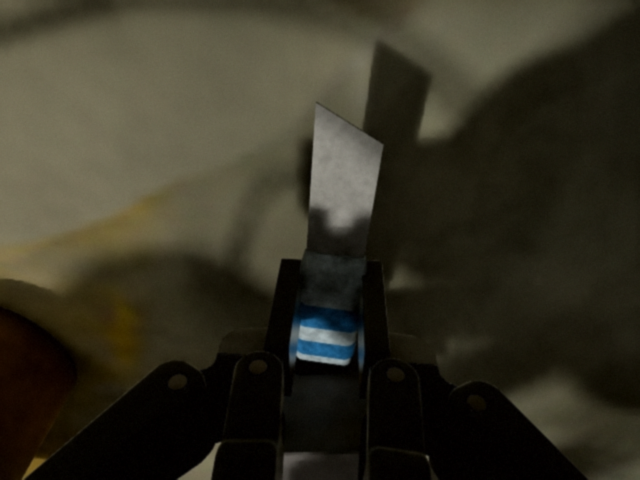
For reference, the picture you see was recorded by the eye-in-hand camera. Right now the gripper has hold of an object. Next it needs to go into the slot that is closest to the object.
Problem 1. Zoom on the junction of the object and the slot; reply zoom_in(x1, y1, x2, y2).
zoom_in(170, 150, 420, 400)
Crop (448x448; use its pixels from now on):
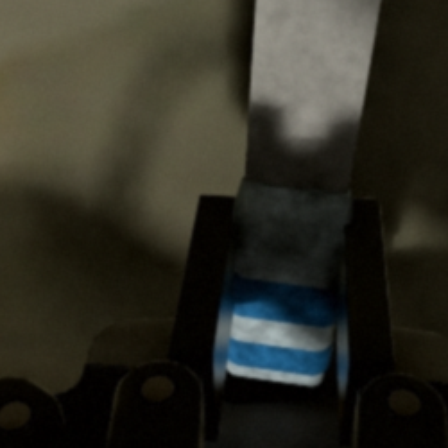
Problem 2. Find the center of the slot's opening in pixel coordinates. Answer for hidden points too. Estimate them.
x=273, y=385
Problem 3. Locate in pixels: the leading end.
x=274, y=374
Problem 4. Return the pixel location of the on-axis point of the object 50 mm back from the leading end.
x=294, y=199
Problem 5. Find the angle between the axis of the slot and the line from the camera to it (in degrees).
37.2°
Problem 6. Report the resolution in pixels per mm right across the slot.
4.6
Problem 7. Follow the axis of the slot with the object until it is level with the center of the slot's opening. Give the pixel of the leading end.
x=276, y=386
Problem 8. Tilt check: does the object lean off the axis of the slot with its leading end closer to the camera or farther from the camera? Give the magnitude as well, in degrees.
farther, 2.6°
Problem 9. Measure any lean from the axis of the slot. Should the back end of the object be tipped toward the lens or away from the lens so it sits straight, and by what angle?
Away from the lens, 2.6°
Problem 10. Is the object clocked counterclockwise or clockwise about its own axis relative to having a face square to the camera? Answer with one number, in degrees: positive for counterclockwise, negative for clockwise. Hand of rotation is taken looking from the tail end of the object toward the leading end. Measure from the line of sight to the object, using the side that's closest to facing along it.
-1.0
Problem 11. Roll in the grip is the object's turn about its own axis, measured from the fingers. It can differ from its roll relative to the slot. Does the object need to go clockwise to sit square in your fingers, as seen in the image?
No
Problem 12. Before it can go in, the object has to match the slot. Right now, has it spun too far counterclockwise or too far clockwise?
clockwise
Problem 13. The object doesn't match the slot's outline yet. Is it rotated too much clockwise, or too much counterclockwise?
It's rotated too much clockwise.
